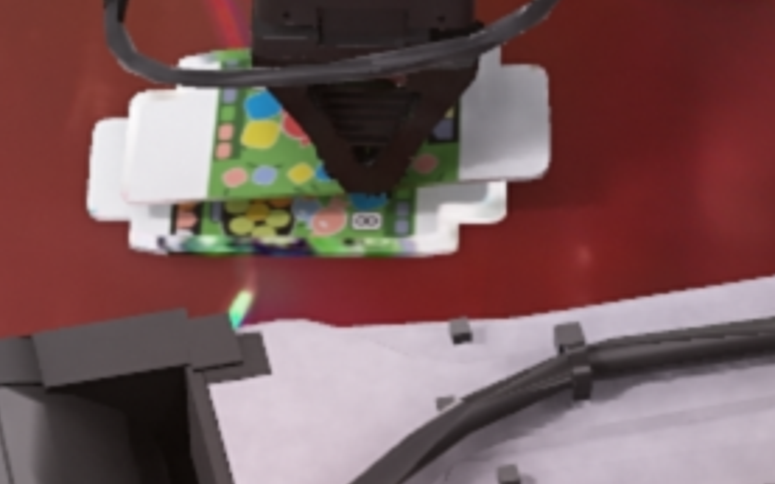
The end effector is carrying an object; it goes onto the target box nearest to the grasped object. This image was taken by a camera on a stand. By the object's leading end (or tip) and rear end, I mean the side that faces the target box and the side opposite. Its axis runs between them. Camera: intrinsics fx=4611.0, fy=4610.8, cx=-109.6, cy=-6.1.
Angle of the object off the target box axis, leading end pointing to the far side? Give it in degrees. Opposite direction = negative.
5
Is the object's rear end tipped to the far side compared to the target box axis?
no
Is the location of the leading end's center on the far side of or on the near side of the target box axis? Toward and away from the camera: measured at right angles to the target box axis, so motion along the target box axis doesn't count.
far side
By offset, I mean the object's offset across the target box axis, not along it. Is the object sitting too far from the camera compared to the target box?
Yes
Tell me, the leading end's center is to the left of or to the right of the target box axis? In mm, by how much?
right, 13.3 mm
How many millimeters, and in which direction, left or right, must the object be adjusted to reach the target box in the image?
13.3 mm, left
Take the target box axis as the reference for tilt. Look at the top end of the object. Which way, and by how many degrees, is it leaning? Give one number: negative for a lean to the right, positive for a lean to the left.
+6°
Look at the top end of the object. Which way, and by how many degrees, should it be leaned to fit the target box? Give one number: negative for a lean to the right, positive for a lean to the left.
-6°
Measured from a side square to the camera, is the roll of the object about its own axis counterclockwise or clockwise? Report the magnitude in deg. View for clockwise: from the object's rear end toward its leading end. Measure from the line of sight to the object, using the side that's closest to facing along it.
clockwise, 9°
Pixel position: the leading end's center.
[335, 119]
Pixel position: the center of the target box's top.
[296, 183]
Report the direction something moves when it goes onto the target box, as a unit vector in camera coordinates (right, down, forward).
[0.10, 0.74, 0.67]
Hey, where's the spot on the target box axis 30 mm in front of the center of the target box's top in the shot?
[292, 115]
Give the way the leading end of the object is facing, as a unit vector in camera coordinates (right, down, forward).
[0.20, 0.66, 0.72]
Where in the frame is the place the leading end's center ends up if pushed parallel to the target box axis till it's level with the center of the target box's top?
[337, 166]
